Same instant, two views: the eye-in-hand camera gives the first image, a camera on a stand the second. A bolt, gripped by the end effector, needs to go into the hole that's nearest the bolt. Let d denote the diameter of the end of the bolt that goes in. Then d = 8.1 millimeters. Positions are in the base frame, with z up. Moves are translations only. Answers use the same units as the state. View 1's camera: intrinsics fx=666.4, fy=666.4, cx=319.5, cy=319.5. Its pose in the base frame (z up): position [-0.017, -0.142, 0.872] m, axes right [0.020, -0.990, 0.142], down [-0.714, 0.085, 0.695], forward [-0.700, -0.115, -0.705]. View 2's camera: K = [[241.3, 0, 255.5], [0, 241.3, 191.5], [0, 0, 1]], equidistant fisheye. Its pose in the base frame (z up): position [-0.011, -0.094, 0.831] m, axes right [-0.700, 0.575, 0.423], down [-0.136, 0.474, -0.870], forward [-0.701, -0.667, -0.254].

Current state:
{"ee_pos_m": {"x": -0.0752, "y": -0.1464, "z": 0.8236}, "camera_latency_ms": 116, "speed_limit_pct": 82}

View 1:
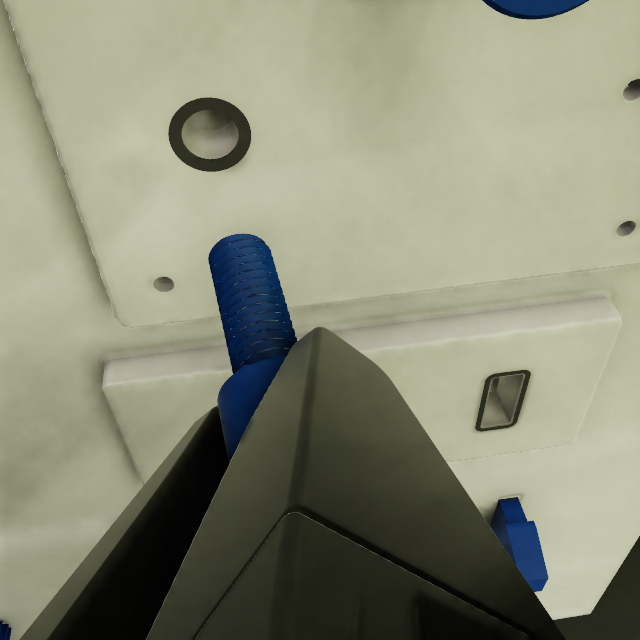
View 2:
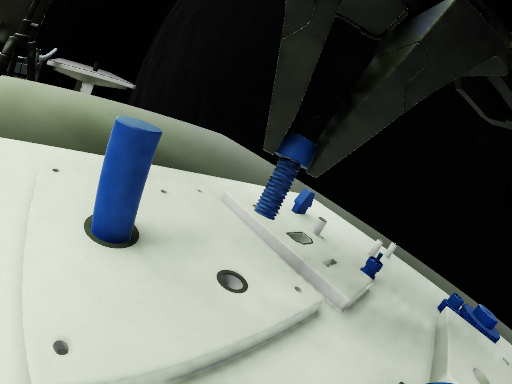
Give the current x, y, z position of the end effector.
{"x": -0.0752, "y": -0.1464, "z": 0.8236}
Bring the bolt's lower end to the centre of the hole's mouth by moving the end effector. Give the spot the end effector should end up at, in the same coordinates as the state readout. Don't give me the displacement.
{"x": -0.0735, "y": -0.1435, "z": 0.7956}
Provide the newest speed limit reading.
82%
